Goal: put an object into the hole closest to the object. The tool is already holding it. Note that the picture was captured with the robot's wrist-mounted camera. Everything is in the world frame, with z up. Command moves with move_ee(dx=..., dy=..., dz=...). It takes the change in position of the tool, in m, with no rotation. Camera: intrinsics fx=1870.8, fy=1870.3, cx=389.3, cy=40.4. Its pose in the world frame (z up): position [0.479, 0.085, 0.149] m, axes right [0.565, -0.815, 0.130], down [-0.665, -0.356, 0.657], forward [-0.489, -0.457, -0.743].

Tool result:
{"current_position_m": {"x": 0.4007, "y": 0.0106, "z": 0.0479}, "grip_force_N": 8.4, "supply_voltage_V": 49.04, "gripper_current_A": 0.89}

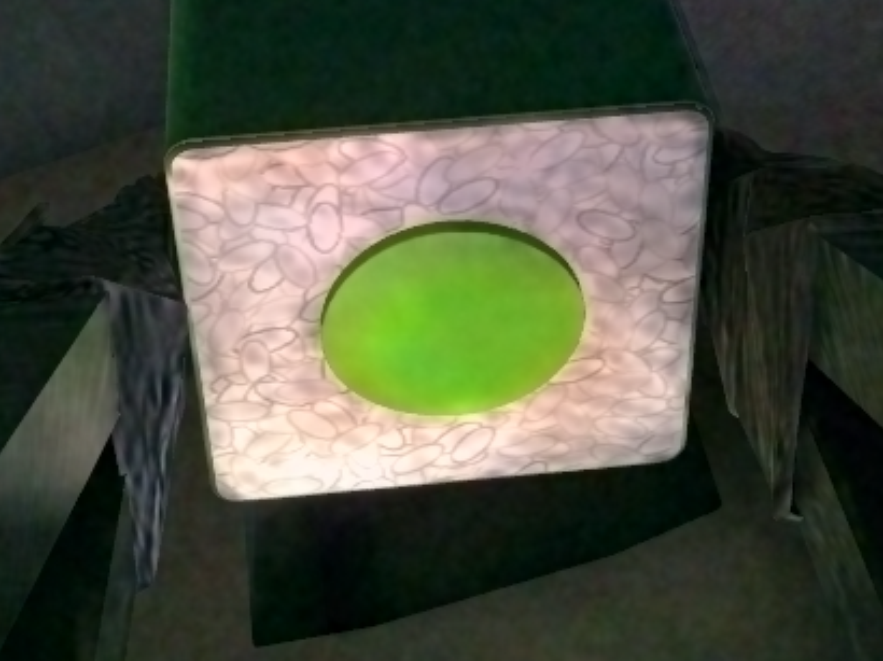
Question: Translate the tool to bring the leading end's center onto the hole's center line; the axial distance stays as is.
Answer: move_ee(dx=-0.0007, dy=0.0005, dz=0.0014)
